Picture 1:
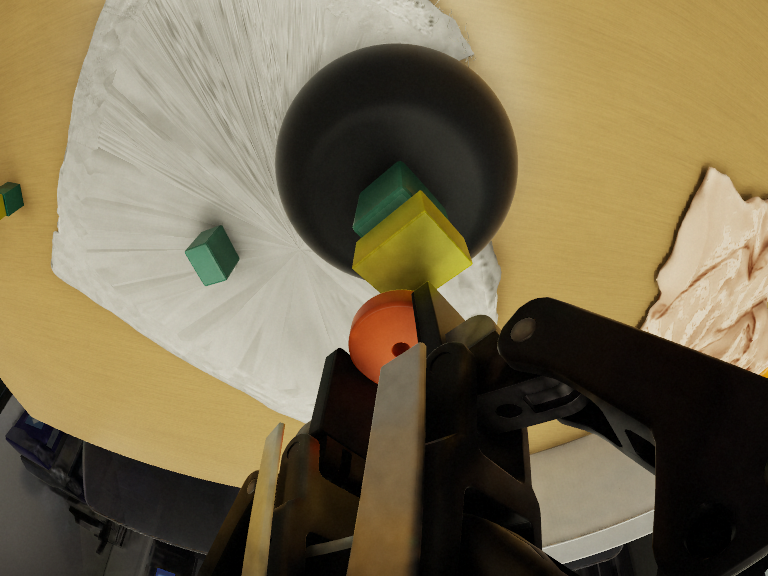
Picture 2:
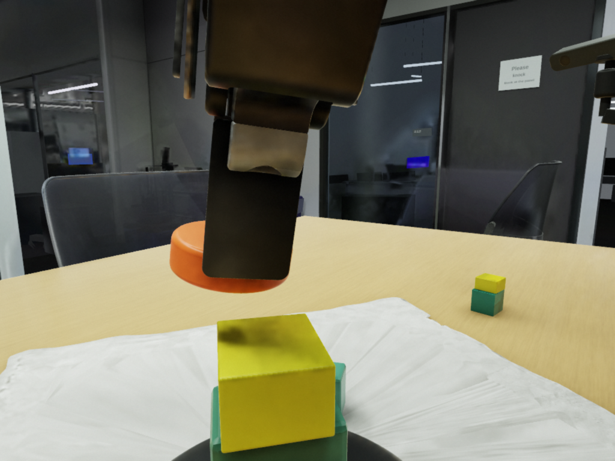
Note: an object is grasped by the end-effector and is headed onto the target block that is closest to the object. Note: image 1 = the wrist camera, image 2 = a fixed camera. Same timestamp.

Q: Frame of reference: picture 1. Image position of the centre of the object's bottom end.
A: (400, 332)

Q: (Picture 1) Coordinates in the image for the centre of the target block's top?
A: (412, 266)

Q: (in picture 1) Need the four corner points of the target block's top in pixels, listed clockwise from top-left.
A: (350, 268), (425, 209), (474, 264), (402, 313)

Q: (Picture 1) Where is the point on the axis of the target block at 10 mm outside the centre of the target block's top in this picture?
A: (414, 282)

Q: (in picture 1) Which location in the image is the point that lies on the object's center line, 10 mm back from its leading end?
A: (401, 348)

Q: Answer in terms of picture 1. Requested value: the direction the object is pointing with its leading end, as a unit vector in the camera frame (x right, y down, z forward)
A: [0.03, -0.44, 0.90]

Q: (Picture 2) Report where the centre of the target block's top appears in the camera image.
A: (269, 339)

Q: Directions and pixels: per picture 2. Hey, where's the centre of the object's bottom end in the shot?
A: (230, 269)

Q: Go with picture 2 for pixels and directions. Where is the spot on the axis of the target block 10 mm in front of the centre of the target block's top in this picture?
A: (268, 306)

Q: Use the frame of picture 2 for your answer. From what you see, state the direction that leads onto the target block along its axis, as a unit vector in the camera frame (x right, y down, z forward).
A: [0.00, 0.98, 0.18]

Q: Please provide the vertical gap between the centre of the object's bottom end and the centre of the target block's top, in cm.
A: 1.7 cm

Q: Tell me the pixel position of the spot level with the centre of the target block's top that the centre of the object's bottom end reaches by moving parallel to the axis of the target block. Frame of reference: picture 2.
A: (232, 322)

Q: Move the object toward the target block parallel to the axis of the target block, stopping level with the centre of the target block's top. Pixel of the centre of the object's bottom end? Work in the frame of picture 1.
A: (400, 302)

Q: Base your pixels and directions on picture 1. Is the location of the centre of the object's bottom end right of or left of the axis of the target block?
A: Left

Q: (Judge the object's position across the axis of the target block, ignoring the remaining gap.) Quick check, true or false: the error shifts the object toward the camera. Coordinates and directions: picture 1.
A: False

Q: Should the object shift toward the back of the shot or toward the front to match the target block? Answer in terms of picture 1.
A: Toward the front

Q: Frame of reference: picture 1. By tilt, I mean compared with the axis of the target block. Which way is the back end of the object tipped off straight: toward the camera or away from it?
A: The back end is tipped toward the camera.

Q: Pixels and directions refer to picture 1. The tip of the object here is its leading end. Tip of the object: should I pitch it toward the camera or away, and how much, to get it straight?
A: Toward, 10°

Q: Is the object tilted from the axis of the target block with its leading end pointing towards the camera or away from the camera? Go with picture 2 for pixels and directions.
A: Away
